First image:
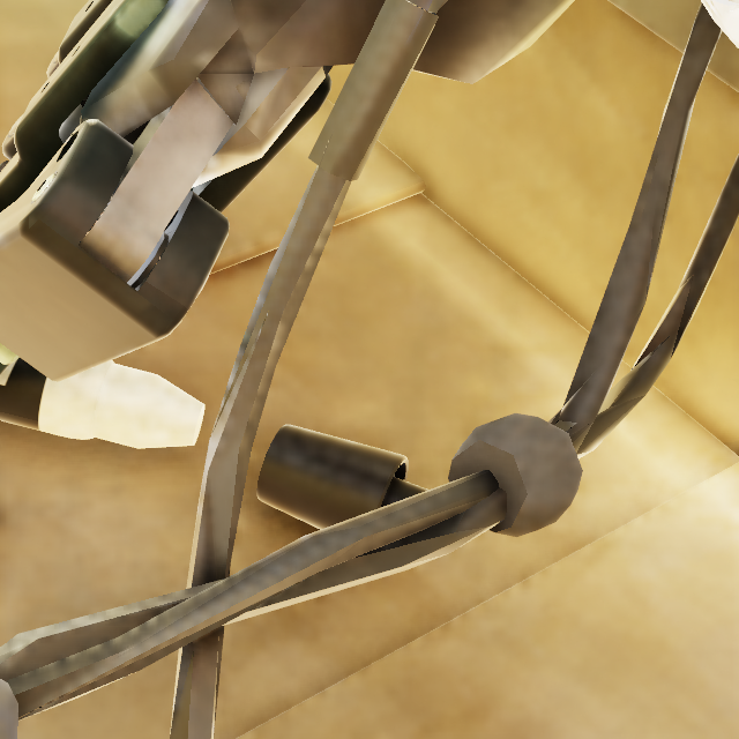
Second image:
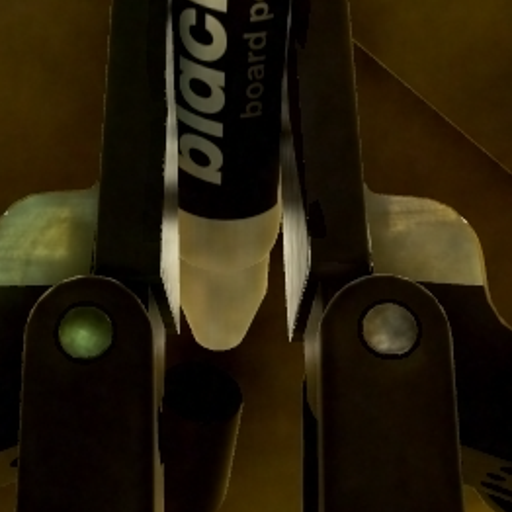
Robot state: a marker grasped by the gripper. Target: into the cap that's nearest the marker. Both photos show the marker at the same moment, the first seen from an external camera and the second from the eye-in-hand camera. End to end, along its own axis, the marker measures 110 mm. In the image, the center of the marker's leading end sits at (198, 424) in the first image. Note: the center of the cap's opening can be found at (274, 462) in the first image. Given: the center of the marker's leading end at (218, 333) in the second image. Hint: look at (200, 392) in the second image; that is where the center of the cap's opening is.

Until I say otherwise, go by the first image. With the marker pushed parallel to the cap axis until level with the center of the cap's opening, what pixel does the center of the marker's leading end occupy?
(275, 453)
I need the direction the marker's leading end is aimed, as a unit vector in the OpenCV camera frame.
[0.97, 0.25, -0.04]
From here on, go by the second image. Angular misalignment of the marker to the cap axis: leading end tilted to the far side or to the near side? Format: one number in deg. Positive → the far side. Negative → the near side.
4
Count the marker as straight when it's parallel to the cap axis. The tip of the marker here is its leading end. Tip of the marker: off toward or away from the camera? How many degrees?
Away, 4°
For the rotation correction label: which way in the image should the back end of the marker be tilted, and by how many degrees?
Right, 10°
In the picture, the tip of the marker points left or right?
right
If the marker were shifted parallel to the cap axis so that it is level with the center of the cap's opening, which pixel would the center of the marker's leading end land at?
(200, 402)
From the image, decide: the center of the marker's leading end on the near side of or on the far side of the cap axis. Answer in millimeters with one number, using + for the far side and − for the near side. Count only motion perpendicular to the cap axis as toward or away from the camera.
-2.3
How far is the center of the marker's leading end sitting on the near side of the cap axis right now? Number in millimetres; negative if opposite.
2.3
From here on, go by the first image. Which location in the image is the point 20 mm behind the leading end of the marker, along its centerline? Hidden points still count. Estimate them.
(96, 398)
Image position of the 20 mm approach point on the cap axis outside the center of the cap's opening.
(177, 426)
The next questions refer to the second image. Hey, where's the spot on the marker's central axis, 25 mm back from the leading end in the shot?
(223, 205)
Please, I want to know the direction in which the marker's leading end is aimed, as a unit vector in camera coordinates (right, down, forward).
[-0.05, 0.82, 0.57]
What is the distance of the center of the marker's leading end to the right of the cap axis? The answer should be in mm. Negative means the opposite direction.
0.5
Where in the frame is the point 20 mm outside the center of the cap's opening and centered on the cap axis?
(223, 303)
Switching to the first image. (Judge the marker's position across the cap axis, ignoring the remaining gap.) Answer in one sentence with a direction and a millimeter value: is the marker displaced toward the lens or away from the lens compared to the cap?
It is displaced 1.6 mm toward the lens.
